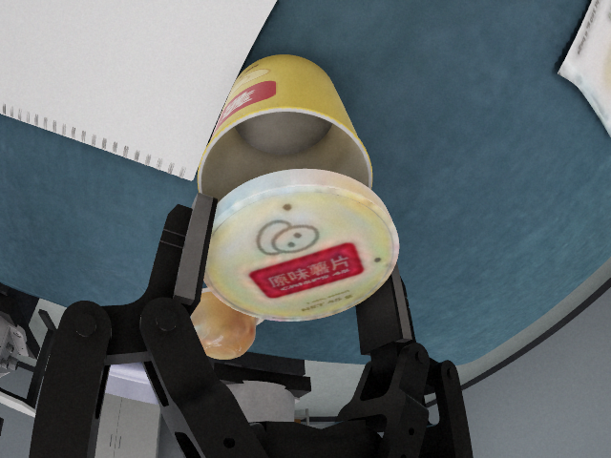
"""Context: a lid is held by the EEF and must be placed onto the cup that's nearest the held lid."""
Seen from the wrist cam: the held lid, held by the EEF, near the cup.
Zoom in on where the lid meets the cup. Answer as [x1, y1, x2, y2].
[60, 40, 400, 380]
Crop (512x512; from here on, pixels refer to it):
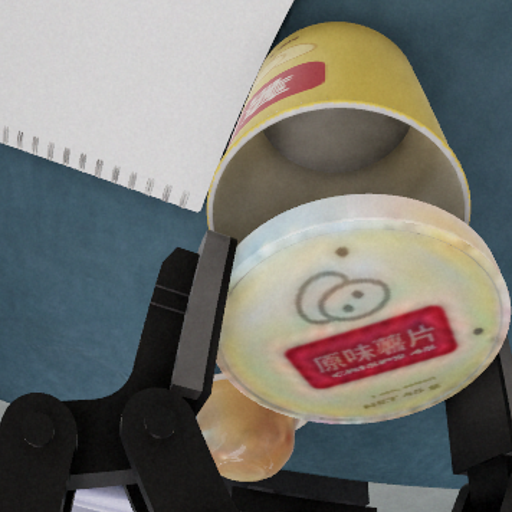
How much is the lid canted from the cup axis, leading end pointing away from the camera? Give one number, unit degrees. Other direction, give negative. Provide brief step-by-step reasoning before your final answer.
If it were straight, the lid would be seen about 48° from end-on
It's seen about 47° from end-on
Its rear end leans 48 - 47 = 1° towards the camera, so its leading end points away from the camera
So: 1
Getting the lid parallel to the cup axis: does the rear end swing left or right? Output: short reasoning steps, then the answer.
Leading end at (359, 318)
10 mm back along its center line: (363, 350)
If it were straight, that would be at (361, 350)
The difference has a component of 1.5 px right
At about 4.37 px/mm, that's 1.5 / 4.37 = 0.3 mm
Its rear end leans asin(0.3 / 10) = 2° that way, so its leading end points left
So: left
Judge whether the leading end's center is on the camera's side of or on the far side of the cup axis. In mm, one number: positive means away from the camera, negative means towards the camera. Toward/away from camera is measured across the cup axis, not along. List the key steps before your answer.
Leading end at (359, 318), cup at (339, 226)
Gap along the axis ≈ 18.1 mm
Pushed straight on, it lands at (355, 268)
Its miss has a component of 42.9 px away from the camera
Scale that way ≈ 2.96 px/mm
Offset = 42.9 / 2.96 = 14.5 mm
So: 14.5
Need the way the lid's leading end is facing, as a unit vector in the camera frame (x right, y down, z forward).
[-0.10, -0.68, 0.73]
